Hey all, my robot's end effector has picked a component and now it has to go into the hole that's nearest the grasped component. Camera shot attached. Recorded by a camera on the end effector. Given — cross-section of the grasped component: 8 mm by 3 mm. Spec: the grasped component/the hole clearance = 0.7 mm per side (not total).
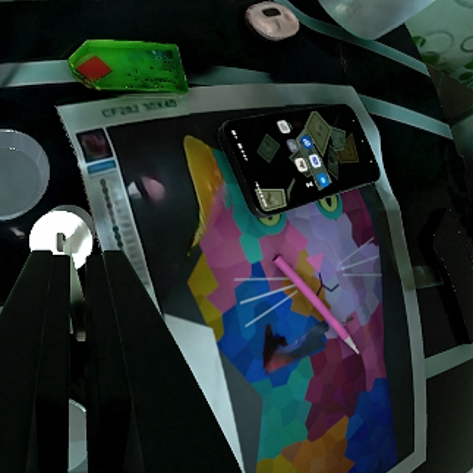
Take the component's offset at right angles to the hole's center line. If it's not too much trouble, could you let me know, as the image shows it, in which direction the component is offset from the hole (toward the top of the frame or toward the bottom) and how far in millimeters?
Toward the bottom of the frame, 3 mm

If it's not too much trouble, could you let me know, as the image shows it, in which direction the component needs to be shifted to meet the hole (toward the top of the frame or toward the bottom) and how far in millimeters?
Toward the top of the frame, 3 mm

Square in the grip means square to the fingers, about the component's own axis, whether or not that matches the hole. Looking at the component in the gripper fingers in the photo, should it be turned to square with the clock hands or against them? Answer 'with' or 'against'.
with

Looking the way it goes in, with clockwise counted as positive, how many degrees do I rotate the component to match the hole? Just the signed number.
+10

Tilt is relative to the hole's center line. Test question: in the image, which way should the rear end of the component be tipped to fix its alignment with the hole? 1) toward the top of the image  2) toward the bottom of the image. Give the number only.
2

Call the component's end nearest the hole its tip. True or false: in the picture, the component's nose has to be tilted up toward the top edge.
True

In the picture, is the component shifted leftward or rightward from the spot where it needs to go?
It's shifted rightward.

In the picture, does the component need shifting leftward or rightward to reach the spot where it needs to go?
It needs shifting leftward.

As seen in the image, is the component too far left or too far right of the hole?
Too far right

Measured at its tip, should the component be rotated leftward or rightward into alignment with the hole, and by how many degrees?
Rightward, 7°
